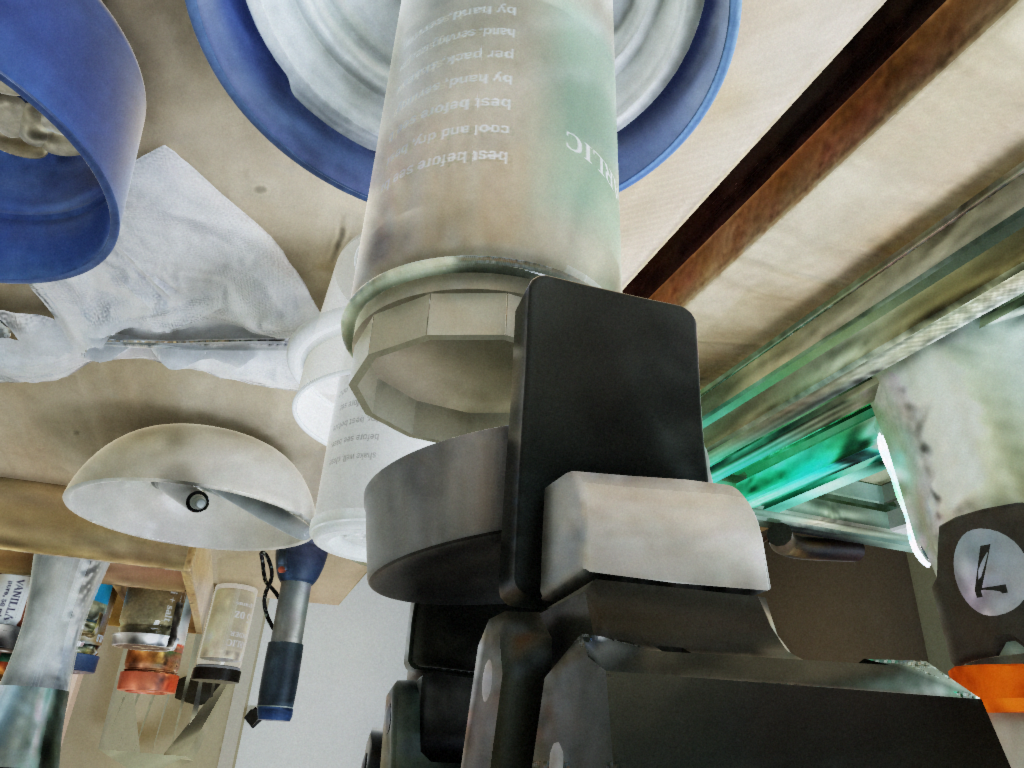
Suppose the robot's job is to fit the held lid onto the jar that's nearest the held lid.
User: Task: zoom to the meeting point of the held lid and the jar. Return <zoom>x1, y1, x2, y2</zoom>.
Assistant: <zoom>310, 138, 940, 768</zoom>
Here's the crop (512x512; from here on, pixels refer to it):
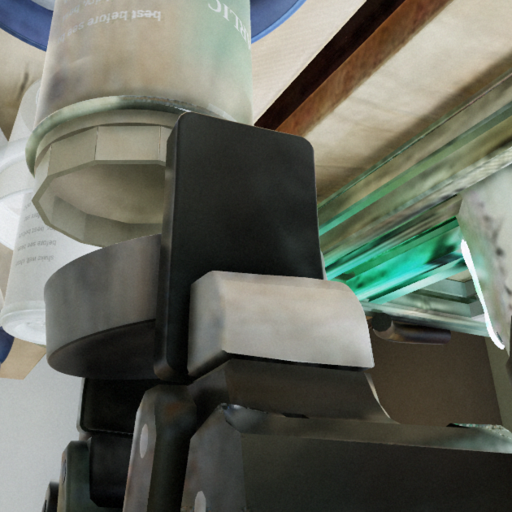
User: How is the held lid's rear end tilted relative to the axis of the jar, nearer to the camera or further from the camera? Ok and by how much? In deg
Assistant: further, 1°
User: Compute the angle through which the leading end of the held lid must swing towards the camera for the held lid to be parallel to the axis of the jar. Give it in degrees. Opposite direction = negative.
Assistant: -1
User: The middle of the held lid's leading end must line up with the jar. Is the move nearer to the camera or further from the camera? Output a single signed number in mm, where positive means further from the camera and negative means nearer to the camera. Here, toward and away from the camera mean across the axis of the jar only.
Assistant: 8.4
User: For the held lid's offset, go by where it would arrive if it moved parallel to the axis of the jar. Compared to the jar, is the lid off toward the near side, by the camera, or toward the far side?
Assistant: Toward the near side, 8.4 mm.
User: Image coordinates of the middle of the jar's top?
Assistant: x=139, y=213
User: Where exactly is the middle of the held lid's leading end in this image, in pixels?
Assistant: x=184, y=282
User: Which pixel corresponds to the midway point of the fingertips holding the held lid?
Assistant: x=179, y=201
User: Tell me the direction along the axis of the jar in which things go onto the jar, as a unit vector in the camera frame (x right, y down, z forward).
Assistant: [0.04, -0.89, 0.46]
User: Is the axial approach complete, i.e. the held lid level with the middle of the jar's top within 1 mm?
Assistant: no
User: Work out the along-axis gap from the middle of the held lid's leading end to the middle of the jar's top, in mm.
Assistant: 17.6 mm
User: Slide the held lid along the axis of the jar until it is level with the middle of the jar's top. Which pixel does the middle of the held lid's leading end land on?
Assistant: x=186, y=197
